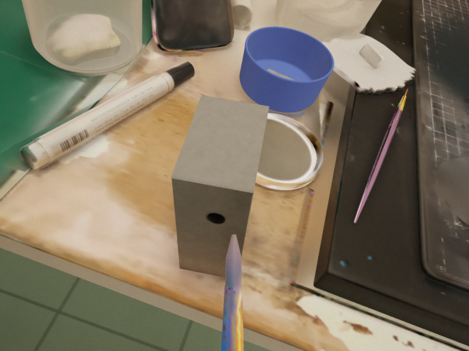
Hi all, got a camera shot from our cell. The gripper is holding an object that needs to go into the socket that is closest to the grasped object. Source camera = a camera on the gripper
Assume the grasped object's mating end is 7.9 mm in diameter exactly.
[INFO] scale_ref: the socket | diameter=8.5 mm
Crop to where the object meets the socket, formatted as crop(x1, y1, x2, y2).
crop(180, 180, 320, 320)
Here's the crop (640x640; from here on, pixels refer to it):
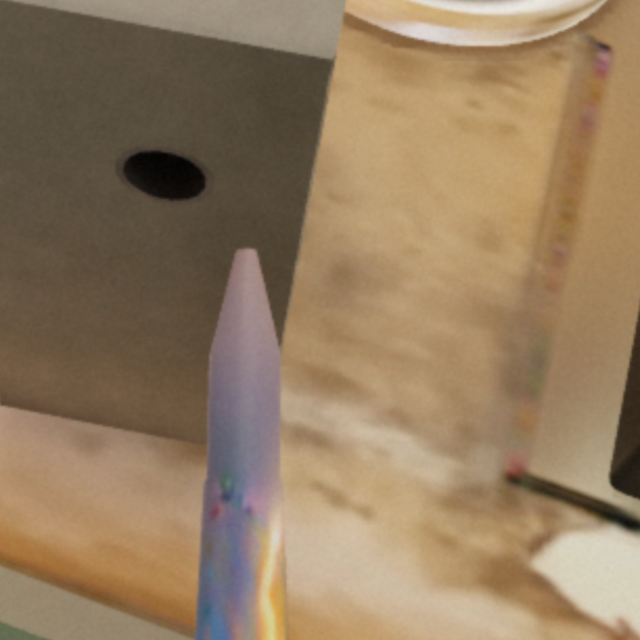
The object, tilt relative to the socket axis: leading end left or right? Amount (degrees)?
left, 11°
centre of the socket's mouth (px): (164, 175)
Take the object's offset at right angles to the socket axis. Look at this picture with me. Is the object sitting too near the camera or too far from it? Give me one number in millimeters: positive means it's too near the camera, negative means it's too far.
+4 mm
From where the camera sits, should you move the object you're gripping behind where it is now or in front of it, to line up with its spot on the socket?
Behind
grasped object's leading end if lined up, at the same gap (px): (146, 248)
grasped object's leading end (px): (246, 251)
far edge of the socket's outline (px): (160, 198)
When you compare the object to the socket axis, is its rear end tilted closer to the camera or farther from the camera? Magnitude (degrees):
farther, 14°
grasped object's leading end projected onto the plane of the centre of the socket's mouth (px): (261, 177)
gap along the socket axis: 9 mm
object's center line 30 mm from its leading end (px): (242, 579)
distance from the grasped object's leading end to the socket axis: 10 mm
